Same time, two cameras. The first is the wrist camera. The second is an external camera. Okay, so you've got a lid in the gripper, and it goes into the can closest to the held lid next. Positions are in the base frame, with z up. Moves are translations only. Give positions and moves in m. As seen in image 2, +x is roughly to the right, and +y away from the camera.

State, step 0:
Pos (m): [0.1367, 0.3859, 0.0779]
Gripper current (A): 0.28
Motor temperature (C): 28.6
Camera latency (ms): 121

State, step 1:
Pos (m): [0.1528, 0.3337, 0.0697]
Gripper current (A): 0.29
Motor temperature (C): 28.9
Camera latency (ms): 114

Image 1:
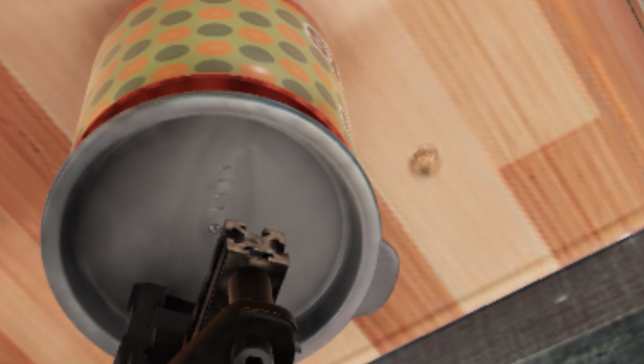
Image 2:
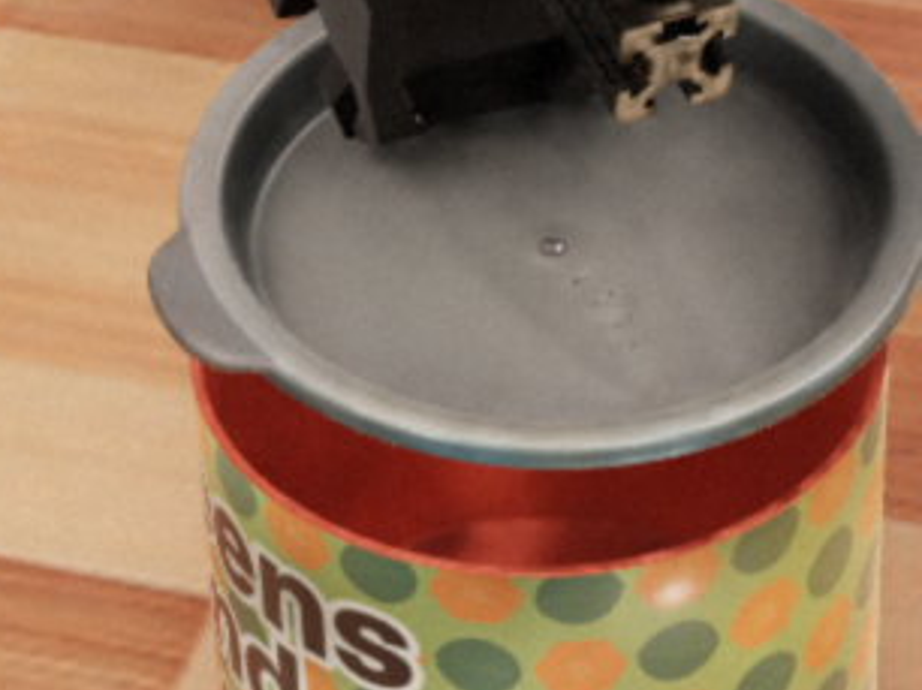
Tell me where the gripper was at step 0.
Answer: [0.1367, 0.3859, 0.0779]
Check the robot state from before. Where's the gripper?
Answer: [0.1528, 0.3337, 0.0697]
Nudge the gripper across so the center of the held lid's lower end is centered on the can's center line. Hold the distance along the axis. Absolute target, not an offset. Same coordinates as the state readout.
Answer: [0.1513, 0.3361, 0.0697]
